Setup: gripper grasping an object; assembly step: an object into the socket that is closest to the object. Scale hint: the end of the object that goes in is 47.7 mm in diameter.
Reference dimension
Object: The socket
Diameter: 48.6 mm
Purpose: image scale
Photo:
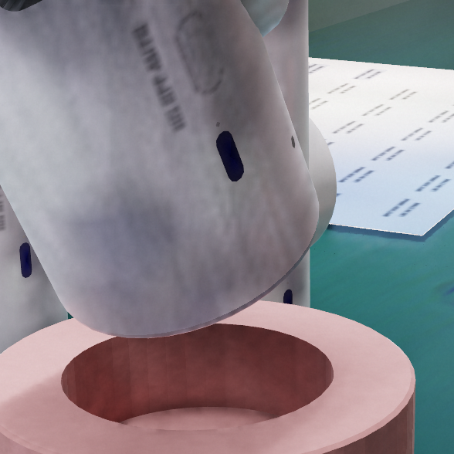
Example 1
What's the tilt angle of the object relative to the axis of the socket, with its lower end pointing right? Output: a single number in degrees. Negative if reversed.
+17

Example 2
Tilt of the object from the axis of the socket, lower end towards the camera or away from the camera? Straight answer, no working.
away

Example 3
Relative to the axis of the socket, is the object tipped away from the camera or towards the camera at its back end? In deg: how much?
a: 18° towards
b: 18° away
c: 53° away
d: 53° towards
a

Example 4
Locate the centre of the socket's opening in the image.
(198, 372)

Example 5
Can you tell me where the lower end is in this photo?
(189, 248)

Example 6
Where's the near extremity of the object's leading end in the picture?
(206, 331)

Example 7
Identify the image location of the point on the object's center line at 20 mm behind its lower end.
(150, 155)

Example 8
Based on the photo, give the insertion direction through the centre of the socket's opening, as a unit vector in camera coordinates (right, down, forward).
[0.00, 0.92, 0.39]

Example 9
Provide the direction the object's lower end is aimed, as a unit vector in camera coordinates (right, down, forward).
[0.26, 0.71, 0.65]

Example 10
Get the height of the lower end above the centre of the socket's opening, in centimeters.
2.36

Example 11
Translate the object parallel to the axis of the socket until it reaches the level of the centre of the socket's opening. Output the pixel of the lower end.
(194, 373)

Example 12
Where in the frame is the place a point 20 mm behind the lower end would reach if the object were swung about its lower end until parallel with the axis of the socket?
(185, 135)

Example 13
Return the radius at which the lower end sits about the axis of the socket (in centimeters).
0.08

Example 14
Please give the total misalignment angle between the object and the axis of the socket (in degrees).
25
